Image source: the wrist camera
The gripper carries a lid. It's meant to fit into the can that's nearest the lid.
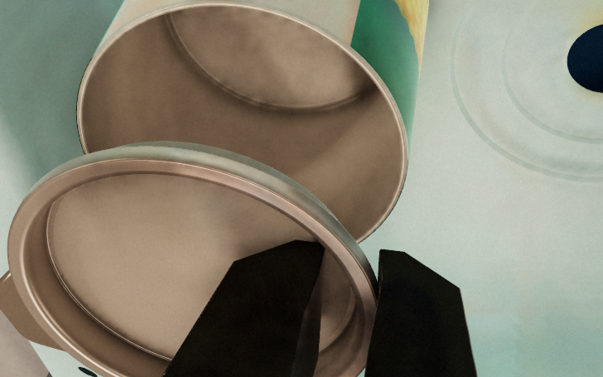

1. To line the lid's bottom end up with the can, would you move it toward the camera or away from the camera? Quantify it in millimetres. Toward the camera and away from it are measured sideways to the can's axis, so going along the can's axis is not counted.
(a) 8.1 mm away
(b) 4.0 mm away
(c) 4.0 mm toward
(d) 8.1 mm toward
d
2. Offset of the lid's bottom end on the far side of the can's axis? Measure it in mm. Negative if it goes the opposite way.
8.1
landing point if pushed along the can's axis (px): (227, 184)
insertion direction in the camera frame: [0.22, -0.71, 0.67]
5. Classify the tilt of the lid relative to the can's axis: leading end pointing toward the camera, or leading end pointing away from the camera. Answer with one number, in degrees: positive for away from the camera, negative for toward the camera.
-1
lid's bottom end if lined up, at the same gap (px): (209, 234)
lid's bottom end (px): (200, 265)
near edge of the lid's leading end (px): (239, 150)
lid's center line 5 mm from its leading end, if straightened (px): (193, 287)
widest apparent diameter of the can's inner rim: 325 px
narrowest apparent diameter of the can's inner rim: 248 px
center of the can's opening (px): (237, 151)
